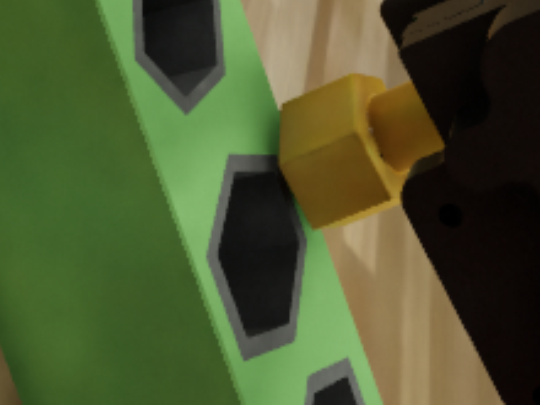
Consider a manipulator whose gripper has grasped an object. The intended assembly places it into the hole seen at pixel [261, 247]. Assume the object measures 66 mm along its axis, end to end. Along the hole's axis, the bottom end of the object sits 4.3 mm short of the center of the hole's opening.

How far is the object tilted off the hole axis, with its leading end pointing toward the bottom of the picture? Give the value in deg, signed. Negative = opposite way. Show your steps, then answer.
Leading end at x=312, y=165
20 mm back along its center line: x=394, y=130
If it were straight, that would be at x=400, y=147
The difference has a component of 17.2 px toward the top of the picture
At about 5.25 px/mm, that's 17.2 / 5.25 = 3.3 mm
Its tail end leans asin(3.3 / 20) = 9° that way, so its leading end points toward the bottom of the picture
=> 9
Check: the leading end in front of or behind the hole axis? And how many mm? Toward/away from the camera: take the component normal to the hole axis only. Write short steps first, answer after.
Leading end at x=312, y=165, hole at x=261, y=247
Gap along the axis ≈ 4.3 mm
Pushed straight in, it lands at x=294, y=168
Its miss has a component of 41.2 px away from the viewer
Scale that way ≈ 2.38 px/mm
Offset = 41.2 / 2.38 = 17.3 mm
=> 17.3 mm behind
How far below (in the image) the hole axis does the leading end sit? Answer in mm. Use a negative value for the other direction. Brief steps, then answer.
Leading end at x=312, y=165, hole at x=261, y=247
Gap along the axis ≈ 4.3 mm
Pushed straight in, it lands at x=294, y=168
Its miss has a component of 71.8 px toward the top of the picture
Scale that way ≈ 5.5 px/mm
Offset = 71.8 / 5.5 = 13.1 mm
=> -13.1
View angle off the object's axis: 64°
